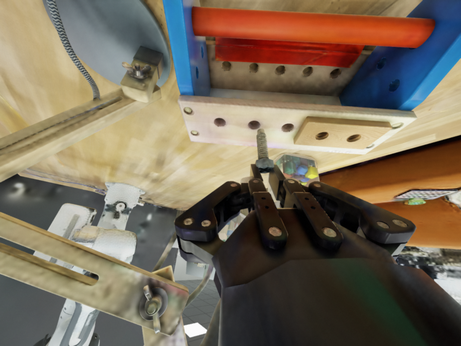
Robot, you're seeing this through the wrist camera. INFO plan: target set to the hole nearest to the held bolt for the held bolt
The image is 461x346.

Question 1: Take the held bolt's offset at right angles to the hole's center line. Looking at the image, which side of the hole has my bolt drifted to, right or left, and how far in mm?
Right, 8.0 mm
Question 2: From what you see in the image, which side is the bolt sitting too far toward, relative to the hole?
The right
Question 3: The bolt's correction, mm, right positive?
-8.0 mm
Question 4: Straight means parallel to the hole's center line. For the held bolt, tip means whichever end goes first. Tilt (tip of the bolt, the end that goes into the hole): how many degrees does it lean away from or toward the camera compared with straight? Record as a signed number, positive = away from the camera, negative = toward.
-3°
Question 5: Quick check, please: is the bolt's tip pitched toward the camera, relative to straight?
Yes
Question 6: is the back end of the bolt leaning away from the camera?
yes
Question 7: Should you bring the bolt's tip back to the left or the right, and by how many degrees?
The right, 4°
